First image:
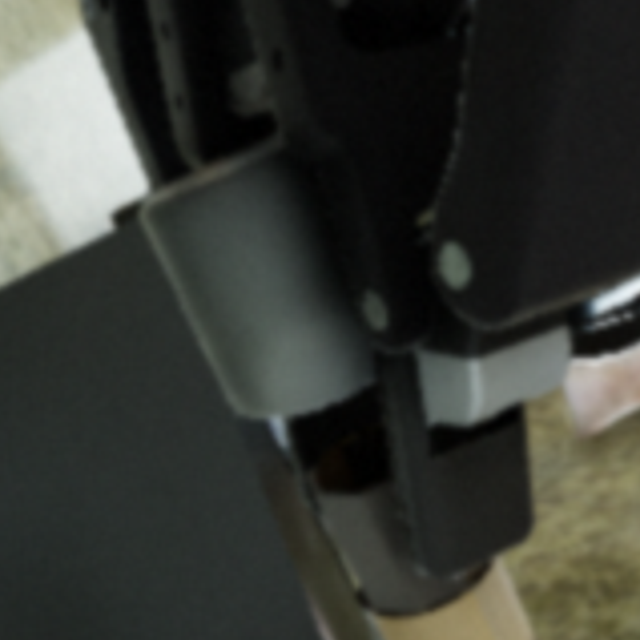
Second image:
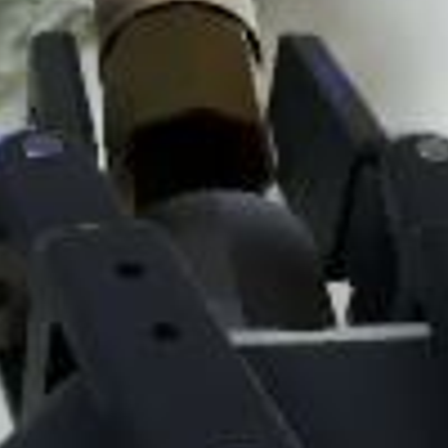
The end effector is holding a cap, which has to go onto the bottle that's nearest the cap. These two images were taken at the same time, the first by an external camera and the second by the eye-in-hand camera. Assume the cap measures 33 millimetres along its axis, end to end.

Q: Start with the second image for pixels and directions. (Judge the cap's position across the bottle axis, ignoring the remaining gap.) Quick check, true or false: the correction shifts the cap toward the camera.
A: True
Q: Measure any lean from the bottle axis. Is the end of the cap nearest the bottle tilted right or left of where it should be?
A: left
